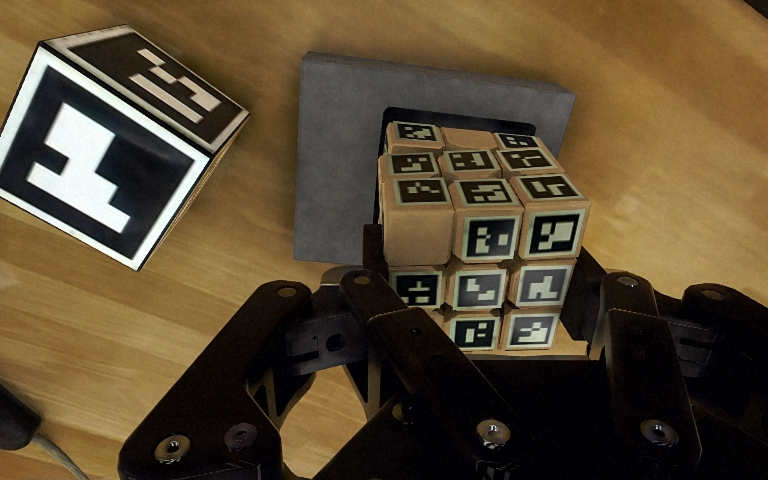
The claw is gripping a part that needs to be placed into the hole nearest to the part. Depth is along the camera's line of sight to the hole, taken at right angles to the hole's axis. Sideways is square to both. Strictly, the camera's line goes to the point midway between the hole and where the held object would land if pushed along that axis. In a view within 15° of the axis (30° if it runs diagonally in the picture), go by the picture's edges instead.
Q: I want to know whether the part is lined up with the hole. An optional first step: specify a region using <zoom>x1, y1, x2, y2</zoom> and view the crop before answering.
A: <zoom>260, 0, 620, 360</zoom>
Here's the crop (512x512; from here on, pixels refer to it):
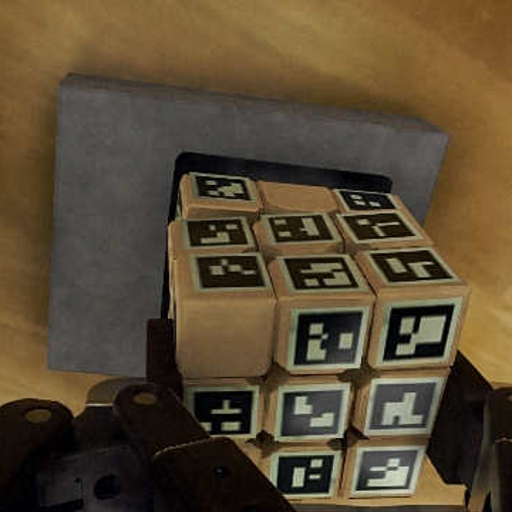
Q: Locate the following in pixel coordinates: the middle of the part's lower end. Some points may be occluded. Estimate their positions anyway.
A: (272, 277)
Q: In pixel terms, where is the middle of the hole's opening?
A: (267, 267)
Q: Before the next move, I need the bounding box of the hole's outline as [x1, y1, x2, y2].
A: [151, 150, 397, 365]
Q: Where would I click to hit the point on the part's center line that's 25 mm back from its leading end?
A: (285, 328)
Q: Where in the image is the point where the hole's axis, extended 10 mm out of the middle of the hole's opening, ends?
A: (272, 281)
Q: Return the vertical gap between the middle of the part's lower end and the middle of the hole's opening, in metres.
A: 0.0099
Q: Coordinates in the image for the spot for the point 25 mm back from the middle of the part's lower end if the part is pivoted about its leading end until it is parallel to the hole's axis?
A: (287, 318)
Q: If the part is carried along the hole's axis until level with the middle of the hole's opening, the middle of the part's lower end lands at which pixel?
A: (266, 264)
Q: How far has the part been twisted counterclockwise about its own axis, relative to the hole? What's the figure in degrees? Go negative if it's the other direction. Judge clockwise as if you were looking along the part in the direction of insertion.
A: 1
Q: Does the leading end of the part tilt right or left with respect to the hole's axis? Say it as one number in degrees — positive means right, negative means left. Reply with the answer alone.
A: 3
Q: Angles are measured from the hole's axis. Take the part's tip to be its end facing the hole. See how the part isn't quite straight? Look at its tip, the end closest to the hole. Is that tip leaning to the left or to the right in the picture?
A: Right
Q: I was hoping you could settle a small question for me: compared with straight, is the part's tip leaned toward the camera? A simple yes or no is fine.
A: Yes
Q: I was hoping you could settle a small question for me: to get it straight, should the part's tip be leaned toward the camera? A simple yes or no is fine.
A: No
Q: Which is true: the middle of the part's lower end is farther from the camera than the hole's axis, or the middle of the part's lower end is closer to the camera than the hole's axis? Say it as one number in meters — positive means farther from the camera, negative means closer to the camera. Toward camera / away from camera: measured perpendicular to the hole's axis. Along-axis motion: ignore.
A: -0.0009
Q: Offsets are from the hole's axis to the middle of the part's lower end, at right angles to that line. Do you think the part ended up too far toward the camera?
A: Yes
